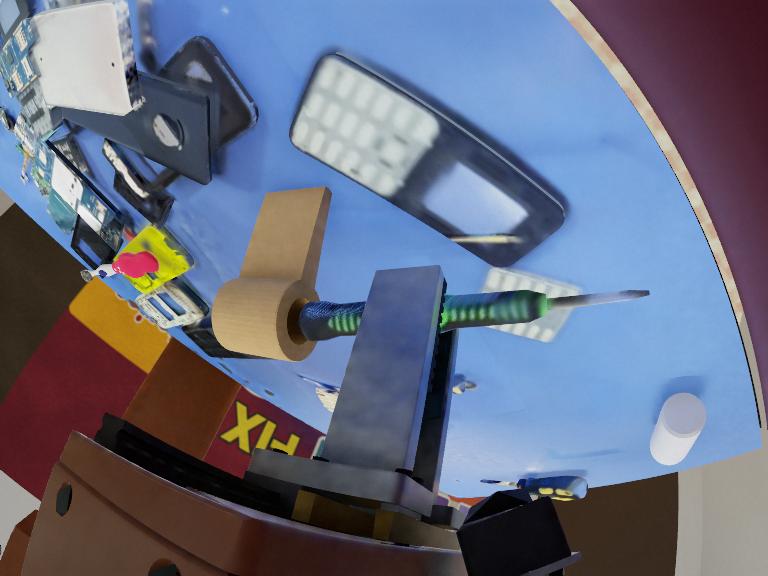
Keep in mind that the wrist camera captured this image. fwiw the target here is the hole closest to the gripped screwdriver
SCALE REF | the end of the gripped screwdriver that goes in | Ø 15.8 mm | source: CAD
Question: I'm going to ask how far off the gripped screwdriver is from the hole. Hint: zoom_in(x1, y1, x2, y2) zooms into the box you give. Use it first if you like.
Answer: zoom_in(270, 280, 380, 390)
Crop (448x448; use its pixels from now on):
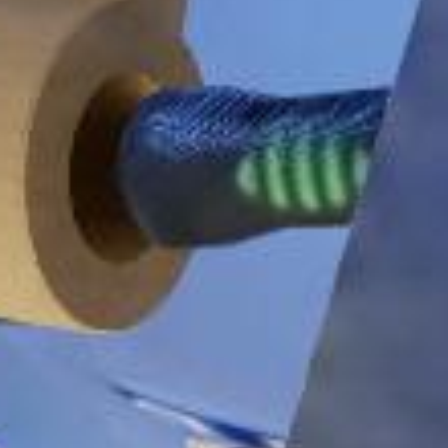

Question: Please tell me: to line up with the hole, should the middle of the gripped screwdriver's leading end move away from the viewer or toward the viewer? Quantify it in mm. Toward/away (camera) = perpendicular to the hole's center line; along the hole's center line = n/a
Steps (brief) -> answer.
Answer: Leading end at x=147, y=171, hole at x=126, y=168
Gap along the axis ≈ 2.2 mm
Pushed straight in, it lands at x=128, y=169
Its miss has a component of 2.9 px away from the viewer
Scale that way ≈ 5.56 px/mm
Offset = 2.9 / 5.56 = 0.5 mm
Final answer: 0.5 mm toward

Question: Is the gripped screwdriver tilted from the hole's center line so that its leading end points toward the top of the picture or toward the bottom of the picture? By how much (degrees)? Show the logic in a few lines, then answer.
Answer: Leading end at x=147, y=171
20 mm back along its center line: x=325, y=159
If it were straight, that would be at x=324, y=187
The difference has a component of 27.9 px toward the top of the picture
At about 10.64 px/mm, that's 27.9 / 10.64 = 2.6 mm
Its tail end leans asin(2.6 / 20) = 7° that way, so its leading end points toward the bottom of the picture
Final answer: 7° down
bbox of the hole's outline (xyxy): [69, 71, 177, 264]
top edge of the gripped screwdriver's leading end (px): x=145, y=103
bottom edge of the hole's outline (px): x=117, y=265
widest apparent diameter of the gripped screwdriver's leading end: 135 px
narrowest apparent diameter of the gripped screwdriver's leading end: 73 px
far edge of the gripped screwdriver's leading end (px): x=182, y=174
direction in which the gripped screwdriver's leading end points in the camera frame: [-0.93, 0.09, 0.36]
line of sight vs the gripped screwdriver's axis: 57°
